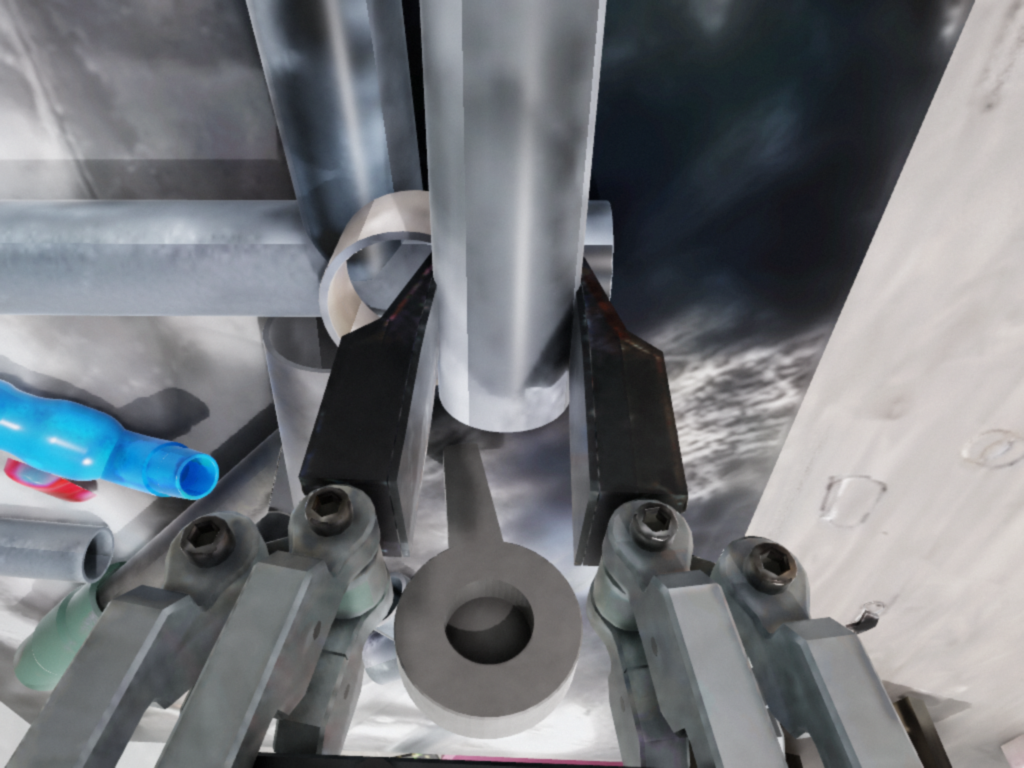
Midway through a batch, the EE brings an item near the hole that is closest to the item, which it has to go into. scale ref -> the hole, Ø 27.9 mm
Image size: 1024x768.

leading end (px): [504, 392]
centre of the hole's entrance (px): [489, 619]
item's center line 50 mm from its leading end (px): [510, 138]
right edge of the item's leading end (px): [570, 394]
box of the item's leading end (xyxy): [439, 357, 570, 433]
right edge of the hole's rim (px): [534, 622]
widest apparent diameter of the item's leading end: 131 px
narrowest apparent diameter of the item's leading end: 75 px
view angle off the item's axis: 55°
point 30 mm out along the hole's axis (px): [492, 566]
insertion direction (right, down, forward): [-0.05, 0.74, 0.67]
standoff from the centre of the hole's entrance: 98.1 mm
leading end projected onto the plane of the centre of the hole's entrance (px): [489, 625]

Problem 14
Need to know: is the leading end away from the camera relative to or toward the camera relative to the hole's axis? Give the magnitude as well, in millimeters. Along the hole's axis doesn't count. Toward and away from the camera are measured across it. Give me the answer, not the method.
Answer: toward, 1.8 mm

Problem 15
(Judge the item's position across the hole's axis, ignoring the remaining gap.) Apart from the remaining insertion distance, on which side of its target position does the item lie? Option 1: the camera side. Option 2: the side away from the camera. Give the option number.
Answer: 1

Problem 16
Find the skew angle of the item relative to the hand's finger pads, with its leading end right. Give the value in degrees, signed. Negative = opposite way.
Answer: 1

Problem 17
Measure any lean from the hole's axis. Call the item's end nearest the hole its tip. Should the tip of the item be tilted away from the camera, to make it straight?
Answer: Yes

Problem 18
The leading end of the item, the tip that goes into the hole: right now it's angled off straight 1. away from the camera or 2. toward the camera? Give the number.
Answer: 2
